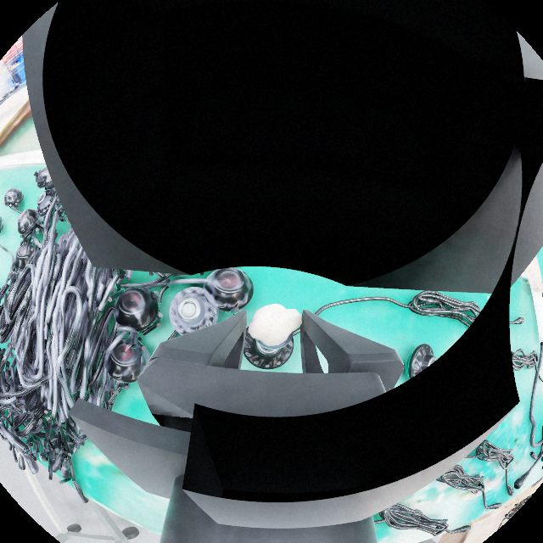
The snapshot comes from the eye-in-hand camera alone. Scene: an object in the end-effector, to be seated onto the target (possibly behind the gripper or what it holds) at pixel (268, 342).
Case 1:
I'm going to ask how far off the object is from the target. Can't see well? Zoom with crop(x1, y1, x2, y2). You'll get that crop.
crop(220, 270, 320, 370)
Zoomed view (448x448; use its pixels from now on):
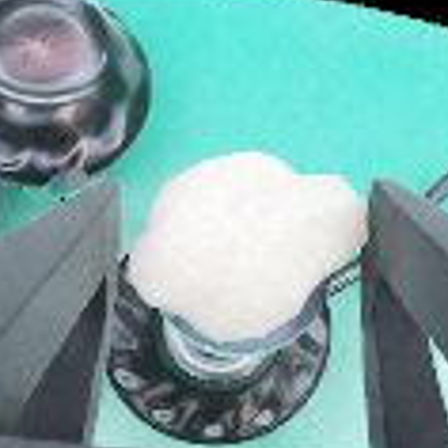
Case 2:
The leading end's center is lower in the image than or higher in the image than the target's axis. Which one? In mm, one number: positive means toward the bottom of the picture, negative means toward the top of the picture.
-6.5
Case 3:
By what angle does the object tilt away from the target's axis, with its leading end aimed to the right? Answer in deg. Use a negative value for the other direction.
+3
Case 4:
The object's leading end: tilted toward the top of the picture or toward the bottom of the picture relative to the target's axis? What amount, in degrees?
4° down
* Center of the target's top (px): x=219, y=326
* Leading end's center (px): x=239, y=268
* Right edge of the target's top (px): x=276, y=326
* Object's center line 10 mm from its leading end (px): x=241, y=254
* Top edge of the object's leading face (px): x=239, y=181
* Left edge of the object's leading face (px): x=148, y=267
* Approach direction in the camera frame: [-0.07, 0.35, 0.93]
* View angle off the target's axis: 5°
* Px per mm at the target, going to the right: 6.2
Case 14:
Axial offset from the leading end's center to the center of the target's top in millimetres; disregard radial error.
Can't tell exactly when looking along the axis: probably 24 to 42 mm. A look from the side would help.
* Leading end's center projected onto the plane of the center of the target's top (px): x=226, y=286
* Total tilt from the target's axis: 5°
